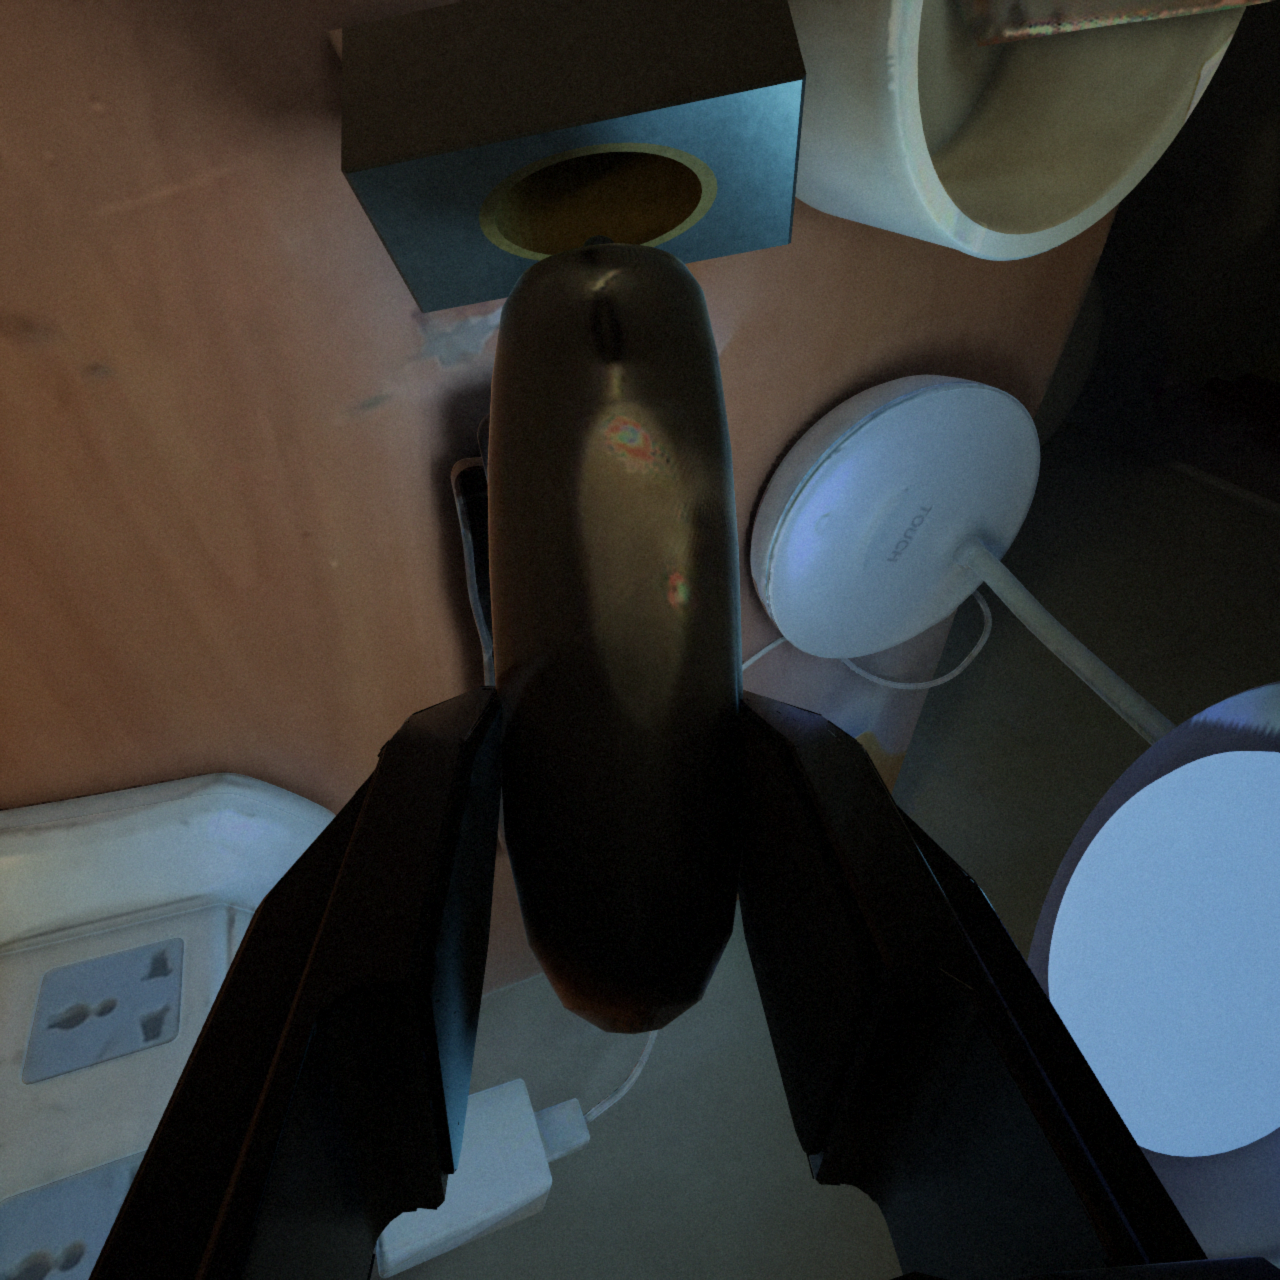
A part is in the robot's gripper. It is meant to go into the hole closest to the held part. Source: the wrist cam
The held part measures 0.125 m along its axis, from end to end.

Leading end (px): [599, 251]
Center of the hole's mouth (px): [598, 207]
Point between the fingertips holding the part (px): [610, 701]
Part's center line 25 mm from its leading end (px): [604, 351]
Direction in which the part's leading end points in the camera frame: [-0.05, -0.90, 0.44]
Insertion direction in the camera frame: [-0.12, -0.95, 0.30]
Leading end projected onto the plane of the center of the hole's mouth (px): [594, 207]
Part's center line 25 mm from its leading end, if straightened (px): [614, 366]

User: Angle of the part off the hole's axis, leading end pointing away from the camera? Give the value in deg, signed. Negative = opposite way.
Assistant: +9

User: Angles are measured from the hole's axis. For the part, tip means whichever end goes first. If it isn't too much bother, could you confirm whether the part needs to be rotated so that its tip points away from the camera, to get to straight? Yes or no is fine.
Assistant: No

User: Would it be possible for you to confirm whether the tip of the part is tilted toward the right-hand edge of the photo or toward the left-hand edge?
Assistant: It is tilted toward the right-hand edge.

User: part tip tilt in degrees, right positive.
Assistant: 3
